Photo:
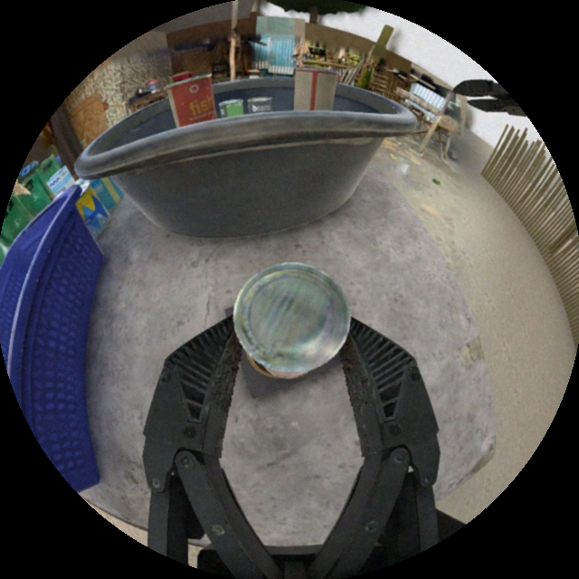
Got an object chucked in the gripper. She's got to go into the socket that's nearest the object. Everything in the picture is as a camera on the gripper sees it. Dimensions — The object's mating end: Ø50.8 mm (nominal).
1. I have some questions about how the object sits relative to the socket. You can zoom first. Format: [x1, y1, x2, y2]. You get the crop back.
[220, 260, 380, 420]
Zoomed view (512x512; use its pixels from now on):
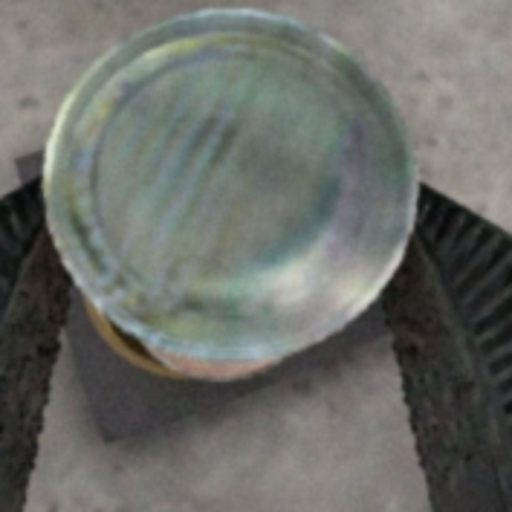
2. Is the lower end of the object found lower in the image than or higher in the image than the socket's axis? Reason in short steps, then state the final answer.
Bottom at (220, 284), socket at (188, 270)
Gap along the axis ≈ 0.3 mm
Pushed straight in, it lands at (220, 284)
Its miss has a component of 13.6 px toward the bottom of the picture
Scale that way ≈ 3.71 px/mm
Offset = 13.6 / 3.71 = 3.7 mm
So: lower
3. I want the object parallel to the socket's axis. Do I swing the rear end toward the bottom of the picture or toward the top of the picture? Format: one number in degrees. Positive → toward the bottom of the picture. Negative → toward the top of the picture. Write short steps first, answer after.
Bottom at (220, 284)
50 mm back along its center line: (225, 237)
If it were straight, that would be at (226, 236)
The difference has a component of 1.5 px toward the bottom of the picture
At about 5.13 px/mm, that's 1.5 / 5.13 = 0.3 mm
Its rear end leans asin(0.3 / 50) = 0° that way
So: 0
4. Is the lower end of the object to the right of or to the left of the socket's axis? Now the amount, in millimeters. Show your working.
Bottom at (220, 284), socket at (188, 270)
Gap along the axis ≈ 0.3 mm
Pushed straight in, it lands at (220, 284)
Its miss has a component of 32.3 px to the right
Scale that way ≈ 3.83 px/mm
Offset = 32.3 / 3.83 = 8.4 mm
So: 8.4 mm right
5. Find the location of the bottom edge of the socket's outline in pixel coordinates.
(186, 368)
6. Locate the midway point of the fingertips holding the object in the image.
(225, 163)
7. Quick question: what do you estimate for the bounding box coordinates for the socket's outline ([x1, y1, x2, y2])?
[91, 179, 286, 367]
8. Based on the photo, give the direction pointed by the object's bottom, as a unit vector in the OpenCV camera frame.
[-0.02, 0.45, 0.89]
